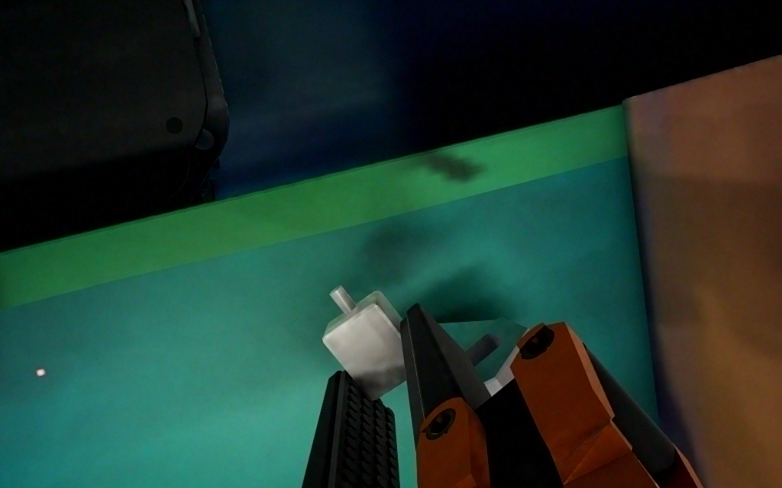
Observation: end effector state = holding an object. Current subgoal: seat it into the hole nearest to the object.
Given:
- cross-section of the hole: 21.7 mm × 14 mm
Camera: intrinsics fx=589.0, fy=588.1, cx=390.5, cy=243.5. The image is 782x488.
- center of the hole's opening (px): x=469, y=359
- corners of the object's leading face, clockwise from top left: x=375, y=384, x=428, y=350, x=428, y=368, x=371, y=404
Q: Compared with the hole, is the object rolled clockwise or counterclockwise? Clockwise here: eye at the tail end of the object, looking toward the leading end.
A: clockwise
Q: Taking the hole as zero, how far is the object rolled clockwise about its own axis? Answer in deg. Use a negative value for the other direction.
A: 19
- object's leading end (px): x=400, y=376
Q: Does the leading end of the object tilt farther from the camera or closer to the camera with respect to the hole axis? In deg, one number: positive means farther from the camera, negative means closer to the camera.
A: 1
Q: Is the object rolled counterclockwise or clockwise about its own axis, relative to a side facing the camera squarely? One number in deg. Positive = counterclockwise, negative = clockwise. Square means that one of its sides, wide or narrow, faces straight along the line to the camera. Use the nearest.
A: -19
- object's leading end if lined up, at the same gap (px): x=441, y=321
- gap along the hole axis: 15.0 mm
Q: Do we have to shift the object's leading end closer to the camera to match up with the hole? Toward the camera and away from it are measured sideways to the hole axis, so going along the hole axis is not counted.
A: no
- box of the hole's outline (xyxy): [436, 332, 504, 387]
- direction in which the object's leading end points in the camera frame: [0.60, 0.78, 0.17]
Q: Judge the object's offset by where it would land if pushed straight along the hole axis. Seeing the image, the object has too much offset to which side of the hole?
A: The left
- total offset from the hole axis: 24.8 mm
